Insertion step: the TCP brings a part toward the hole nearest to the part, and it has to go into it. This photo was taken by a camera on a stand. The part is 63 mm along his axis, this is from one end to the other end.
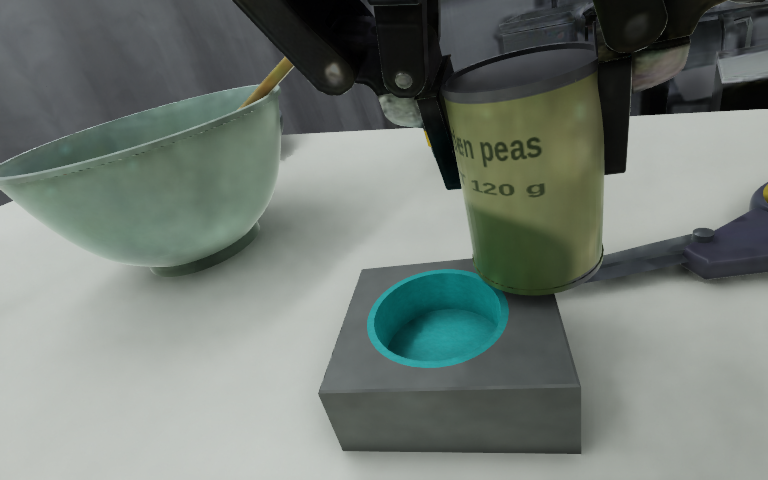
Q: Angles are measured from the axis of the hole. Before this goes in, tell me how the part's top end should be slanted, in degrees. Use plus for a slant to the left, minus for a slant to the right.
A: -2°

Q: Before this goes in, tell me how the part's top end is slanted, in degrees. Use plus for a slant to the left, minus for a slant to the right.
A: +2°

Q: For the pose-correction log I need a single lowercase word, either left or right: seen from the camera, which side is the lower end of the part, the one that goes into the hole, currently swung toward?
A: right

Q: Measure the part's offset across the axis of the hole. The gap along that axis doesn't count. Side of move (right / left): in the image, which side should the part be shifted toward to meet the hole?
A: Left

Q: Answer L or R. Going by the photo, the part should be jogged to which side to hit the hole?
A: L

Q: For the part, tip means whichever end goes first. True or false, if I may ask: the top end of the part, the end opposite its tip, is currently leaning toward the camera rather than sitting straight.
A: True

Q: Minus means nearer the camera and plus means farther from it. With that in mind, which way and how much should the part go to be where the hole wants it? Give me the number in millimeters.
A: -17 mm
